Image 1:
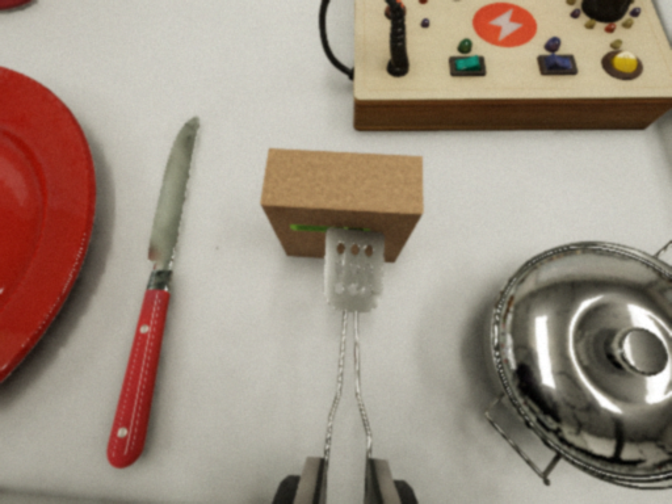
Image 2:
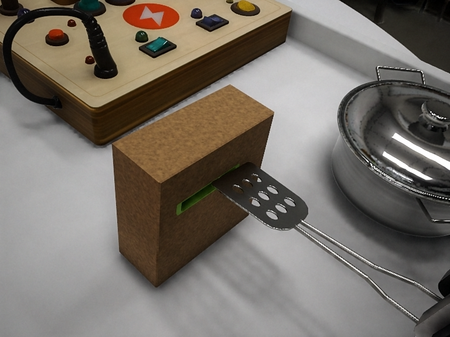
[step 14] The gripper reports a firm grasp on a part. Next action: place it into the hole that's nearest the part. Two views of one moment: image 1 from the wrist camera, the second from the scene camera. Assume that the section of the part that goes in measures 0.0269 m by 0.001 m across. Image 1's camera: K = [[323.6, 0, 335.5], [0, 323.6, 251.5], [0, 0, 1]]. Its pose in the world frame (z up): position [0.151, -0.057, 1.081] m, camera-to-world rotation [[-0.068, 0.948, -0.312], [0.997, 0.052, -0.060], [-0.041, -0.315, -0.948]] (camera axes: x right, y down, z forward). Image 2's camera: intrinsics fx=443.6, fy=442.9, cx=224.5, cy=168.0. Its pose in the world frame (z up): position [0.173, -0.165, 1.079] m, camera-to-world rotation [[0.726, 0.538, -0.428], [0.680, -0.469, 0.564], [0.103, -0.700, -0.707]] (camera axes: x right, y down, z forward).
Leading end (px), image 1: (355, 229)
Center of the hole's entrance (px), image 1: (330, 229)
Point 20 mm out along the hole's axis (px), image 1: (326, 271)
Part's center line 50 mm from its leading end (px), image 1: (350, 343)
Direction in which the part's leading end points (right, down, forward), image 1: [0.06, -0.94, 0.32]
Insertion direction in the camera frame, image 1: [0.07, -0.95, 0.31]
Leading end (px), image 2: (230, 171)
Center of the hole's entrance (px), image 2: (209, 188)
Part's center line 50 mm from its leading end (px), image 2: (327, 242)
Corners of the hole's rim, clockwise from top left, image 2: (181, 202), (235, 166), (233, 176), (180, 212)
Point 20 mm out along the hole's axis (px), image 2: (245, 216)
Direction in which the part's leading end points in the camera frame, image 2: [-0.73, -0.53, 0.43]
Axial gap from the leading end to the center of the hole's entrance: 0.4 mm
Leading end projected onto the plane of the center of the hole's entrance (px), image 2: (229, 171)
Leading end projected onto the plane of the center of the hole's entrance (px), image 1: (355, 228)
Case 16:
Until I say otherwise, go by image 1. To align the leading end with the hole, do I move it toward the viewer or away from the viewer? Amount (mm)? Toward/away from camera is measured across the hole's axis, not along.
Away, 2.8 mm
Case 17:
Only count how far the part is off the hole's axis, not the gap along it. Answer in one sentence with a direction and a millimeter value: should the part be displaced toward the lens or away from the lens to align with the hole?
It should be displaced 2.8 mm away from the lens.
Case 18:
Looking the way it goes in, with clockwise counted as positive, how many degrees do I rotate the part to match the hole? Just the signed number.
-8
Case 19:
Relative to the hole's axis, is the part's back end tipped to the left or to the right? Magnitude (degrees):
0°
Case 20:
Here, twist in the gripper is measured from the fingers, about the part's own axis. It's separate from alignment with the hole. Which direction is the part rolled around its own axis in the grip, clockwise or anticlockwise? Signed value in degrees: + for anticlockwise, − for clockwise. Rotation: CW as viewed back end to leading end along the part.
-9
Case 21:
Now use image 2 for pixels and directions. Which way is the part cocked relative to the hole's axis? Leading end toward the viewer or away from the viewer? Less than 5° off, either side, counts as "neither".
neither
